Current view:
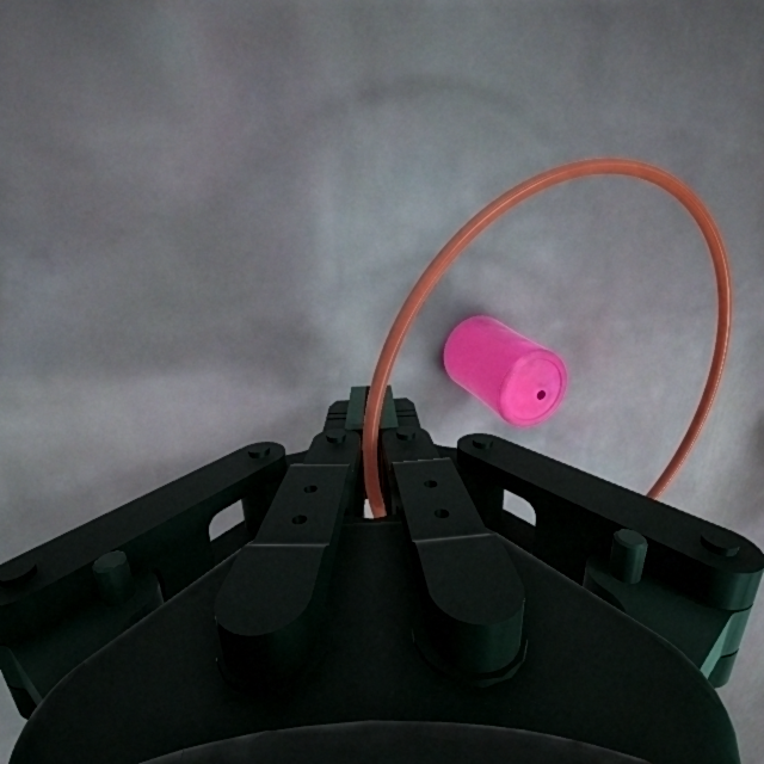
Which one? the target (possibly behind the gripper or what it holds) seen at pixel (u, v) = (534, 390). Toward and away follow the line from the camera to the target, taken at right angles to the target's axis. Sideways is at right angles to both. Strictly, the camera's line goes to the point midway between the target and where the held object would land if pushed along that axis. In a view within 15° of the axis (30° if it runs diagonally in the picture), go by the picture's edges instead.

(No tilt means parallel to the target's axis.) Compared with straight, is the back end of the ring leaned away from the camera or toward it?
Away from the camera
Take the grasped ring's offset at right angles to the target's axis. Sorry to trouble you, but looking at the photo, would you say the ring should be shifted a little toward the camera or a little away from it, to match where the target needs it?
toward
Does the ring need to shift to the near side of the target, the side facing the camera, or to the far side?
near
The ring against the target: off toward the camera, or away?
away
